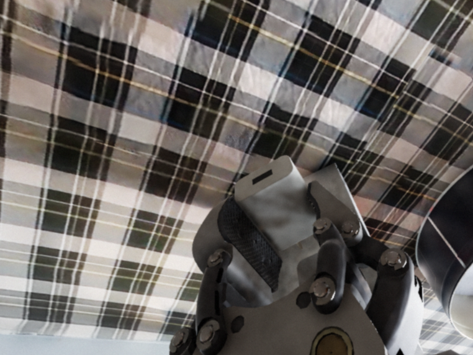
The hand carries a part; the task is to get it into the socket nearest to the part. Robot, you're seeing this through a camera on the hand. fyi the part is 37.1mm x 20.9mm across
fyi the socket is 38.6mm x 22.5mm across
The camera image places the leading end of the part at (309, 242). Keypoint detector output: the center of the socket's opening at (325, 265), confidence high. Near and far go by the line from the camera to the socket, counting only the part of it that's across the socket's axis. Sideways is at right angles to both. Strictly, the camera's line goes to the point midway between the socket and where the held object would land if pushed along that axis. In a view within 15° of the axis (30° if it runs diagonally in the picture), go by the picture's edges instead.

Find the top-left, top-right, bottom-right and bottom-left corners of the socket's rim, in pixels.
(295, 262), (348, 238), (360, 269), (300, 295)
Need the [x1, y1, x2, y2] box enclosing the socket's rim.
[295, 238, 360, 295]
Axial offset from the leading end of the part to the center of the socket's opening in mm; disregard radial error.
3.1 mm
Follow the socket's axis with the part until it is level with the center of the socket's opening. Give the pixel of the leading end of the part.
(311, 245)
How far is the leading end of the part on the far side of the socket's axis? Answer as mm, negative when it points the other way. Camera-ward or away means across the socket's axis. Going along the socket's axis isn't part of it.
19.8
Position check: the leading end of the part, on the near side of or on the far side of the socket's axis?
far side
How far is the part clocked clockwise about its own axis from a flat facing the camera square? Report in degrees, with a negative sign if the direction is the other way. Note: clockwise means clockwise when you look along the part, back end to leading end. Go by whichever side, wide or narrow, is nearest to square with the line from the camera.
14.1
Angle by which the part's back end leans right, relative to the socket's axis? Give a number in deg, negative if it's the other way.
1.0
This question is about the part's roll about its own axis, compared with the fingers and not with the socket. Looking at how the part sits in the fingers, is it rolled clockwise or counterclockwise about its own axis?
counterclockwise
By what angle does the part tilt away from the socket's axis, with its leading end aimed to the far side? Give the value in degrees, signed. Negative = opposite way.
-0.1
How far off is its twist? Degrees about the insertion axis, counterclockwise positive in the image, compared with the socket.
+5.2
